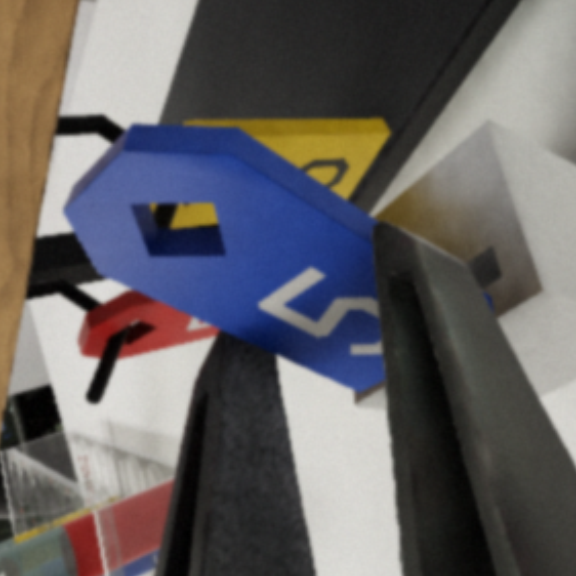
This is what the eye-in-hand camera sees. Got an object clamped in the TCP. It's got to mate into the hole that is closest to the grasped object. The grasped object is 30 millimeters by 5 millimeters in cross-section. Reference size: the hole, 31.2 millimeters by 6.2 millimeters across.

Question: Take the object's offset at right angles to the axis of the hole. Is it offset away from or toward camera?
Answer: Toward

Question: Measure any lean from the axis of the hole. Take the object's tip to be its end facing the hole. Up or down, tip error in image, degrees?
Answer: Down 13°

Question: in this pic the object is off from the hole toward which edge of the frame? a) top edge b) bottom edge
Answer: b

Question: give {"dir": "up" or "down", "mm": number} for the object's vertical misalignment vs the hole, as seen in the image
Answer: {"dir": "down", "mm": 7.9}

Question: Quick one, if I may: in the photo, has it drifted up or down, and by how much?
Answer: Down, 7.9 mm
